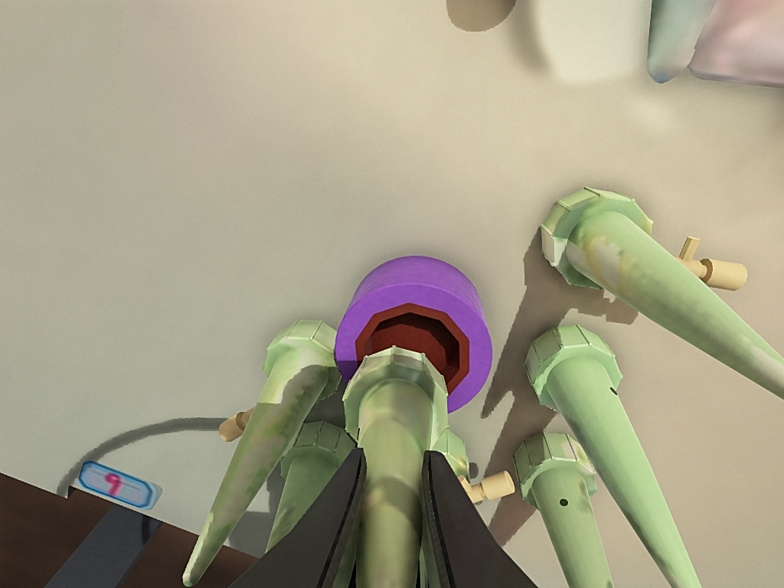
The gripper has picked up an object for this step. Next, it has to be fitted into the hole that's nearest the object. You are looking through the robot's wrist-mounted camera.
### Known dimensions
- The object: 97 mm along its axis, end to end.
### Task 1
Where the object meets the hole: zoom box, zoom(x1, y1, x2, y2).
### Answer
zoom(190, 148, 630, 588)
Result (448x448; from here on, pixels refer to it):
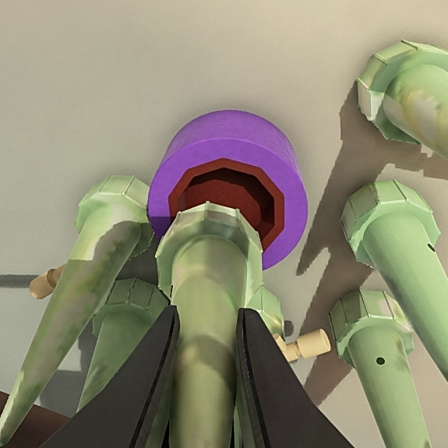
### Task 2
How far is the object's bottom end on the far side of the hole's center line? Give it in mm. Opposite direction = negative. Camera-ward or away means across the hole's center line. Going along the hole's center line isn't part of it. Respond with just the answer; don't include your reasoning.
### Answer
+8.9
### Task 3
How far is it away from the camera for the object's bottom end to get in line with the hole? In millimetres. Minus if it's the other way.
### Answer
-8.9
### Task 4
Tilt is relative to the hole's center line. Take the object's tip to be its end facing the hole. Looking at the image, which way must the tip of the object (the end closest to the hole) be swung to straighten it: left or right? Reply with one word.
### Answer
right
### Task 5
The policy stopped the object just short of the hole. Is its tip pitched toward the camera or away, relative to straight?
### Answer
Its tip is pitched away from the camera.
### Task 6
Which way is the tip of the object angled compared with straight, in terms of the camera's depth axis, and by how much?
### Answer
Away from the camera, 14°
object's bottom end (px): [210, 249]
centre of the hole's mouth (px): [226, 212]
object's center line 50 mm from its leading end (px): [205, 344]
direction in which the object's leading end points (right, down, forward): [0.03, -0.16, 0.99]
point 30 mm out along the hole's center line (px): [220, 271]
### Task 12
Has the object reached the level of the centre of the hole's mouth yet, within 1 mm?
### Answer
no
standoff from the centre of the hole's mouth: 8.8 mm
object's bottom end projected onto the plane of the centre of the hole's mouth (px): [213, 233]
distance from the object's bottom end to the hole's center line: 9.6 mm
